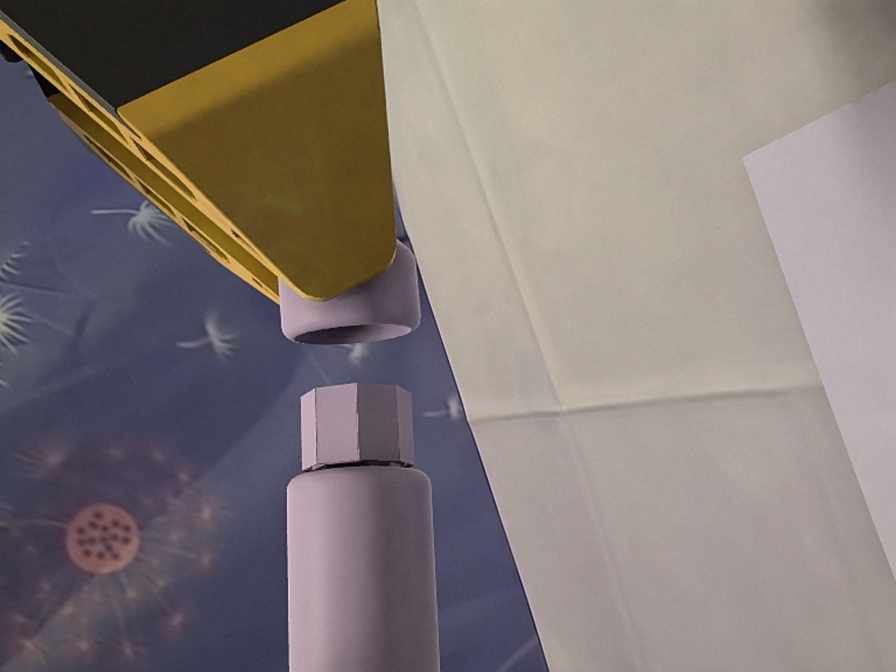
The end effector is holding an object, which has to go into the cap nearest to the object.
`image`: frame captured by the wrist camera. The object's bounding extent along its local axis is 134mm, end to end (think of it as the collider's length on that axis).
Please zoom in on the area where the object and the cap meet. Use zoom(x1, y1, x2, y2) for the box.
zoom(120, 222, 570, 672)
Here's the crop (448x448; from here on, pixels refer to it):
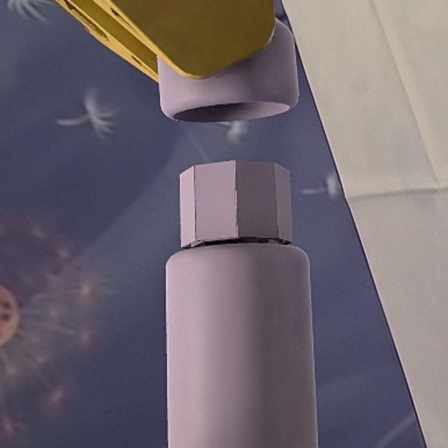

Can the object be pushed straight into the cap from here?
Not yet. Swing the object's tail end 3° to the right and 7° away from the viewer, pivoting on its leading end. Then push it straight in.
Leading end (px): x=234, y=172
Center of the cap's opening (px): x=231, y=112
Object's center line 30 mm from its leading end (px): x=241, y=371
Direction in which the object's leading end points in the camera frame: [-0.05, -0.96, 0.26]
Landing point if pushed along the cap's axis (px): x=229, y=111
